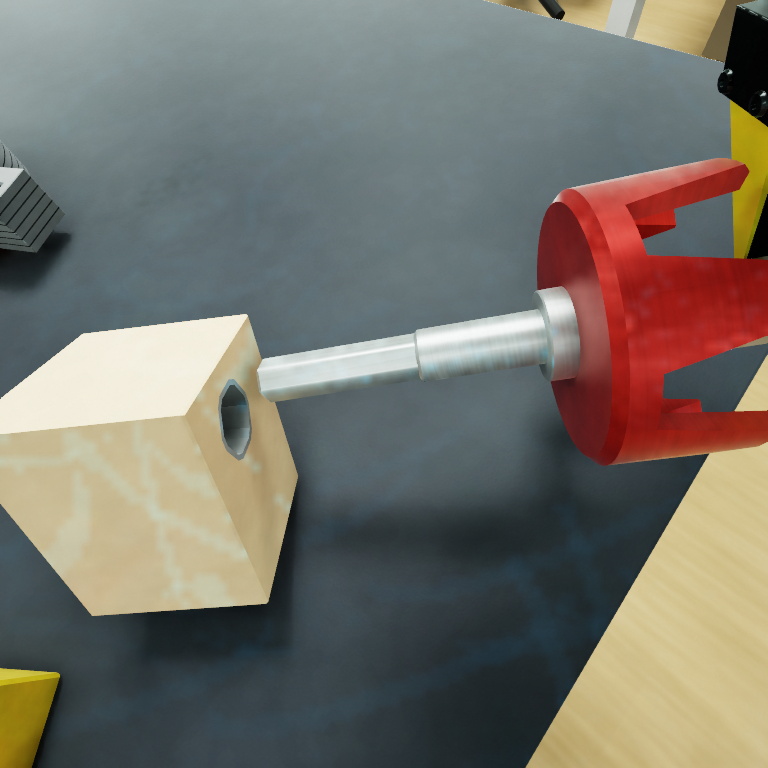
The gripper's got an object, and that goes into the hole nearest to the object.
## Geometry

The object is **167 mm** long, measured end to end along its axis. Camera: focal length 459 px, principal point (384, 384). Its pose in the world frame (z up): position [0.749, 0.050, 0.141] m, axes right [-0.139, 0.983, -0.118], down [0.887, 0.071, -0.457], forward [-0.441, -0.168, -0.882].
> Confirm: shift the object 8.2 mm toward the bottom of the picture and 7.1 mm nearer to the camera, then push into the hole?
Not yet. Tilt the object's tail end 3 deg toward the bottom of the picture and 4 deg further from the camera, pivoting on its leading end. Then make that move, and slide it straight in.
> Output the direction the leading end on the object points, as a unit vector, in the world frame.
[0.20, -0.98, -0.09]
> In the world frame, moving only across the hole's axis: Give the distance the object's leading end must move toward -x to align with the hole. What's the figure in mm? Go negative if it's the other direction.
-10.3
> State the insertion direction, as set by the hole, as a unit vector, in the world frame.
[0.20, -0.98, 0.00]
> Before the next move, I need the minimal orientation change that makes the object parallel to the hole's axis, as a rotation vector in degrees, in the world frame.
[-5, -1, 0]
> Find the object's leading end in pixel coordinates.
(264, 381)
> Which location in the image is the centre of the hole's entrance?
(236, 419)
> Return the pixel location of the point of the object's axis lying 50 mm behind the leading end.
(473, 347)
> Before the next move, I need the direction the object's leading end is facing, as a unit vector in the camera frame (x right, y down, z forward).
[-0.98, 0.15, 0.15]
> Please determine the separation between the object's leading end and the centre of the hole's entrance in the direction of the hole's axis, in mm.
5.0 mm
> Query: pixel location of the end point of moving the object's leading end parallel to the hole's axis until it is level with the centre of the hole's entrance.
(244, 383)
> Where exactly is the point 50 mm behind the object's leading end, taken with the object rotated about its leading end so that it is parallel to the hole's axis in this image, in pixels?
(473, 358)
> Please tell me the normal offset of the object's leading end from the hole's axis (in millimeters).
10.8 mm
